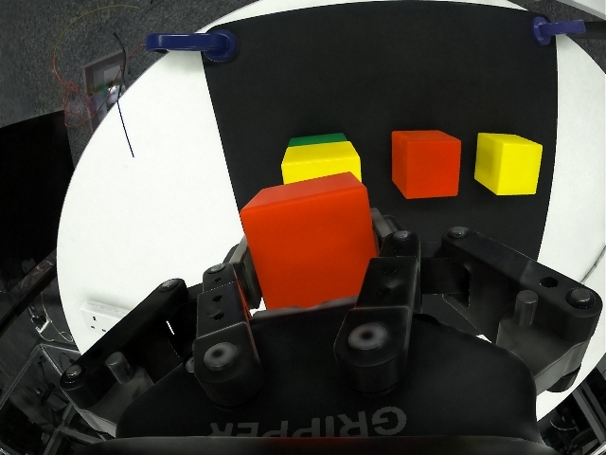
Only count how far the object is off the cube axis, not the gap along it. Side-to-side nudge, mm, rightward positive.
6.4 mm

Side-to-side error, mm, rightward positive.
-6.4 mm

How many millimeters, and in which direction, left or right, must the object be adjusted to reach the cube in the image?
6.4 mm, right

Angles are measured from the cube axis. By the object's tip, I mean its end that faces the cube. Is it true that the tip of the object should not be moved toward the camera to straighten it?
No

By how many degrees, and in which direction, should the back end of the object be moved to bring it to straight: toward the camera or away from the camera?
10°, away from the camera

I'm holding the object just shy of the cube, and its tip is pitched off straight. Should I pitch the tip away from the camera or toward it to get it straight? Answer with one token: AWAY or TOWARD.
TOWARD

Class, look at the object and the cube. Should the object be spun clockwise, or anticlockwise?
clockwise

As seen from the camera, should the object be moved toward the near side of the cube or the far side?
near
